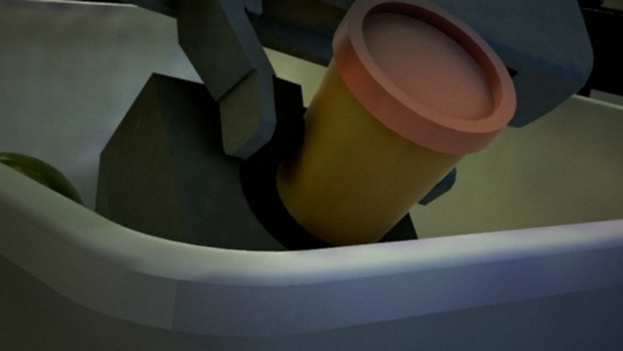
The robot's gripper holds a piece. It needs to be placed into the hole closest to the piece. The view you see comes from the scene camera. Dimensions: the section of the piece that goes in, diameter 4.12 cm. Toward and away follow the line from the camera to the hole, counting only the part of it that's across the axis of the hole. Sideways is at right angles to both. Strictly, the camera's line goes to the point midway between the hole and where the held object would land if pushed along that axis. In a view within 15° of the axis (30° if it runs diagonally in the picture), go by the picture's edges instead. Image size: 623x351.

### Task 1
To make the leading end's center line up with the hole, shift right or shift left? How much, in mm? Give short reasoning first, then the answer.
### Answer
Leading end at (332, 198), hole at (314, 199)
Gap along the axis ≈ 1.3 mm
Pushed straight in, it lands at (329, 201)
Its miss has a component of 12.6 px right
Scale that way ≈ 3.63 px/mm
Offset = 12.6 / 3.63 = 3.5 mm
Answer: Left, 3.5 mm

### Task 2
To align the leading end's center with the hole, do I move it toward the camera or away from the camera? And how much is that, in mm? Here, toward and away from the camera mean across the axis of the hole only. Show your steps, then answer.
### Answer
Leading end at (332, 198), hole at (314, 199)
Gap along the axis ≈ 1.3 mm
Pushed straight in, it lands at (329, 201)
Its miss has a component of 8.5 px away from the camera
Scale that way ≈ 2.23 px/mm
Offset = 8.5 / 2.23 = 3.8 mm
Answer: Toward, 3.8 mm

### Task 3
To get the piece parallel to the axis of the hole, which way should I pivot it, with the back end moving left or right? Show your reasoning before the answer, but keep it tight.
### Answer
Leading end at (332, 198)
50 mm back along its center line: (424, 73)
If it were straight, that would be at (435, 78)
The difference has a component of 11.4 px left
At about 3.98 px/mm, that's 11.4 / 3.98 = 2.9 mm
Its back end leans asin(2.9 / 50) = 3° that way, so its leading end points right
Answer: Right
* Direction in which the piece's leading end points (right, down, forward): [-0.45, 0.64, 0.62]
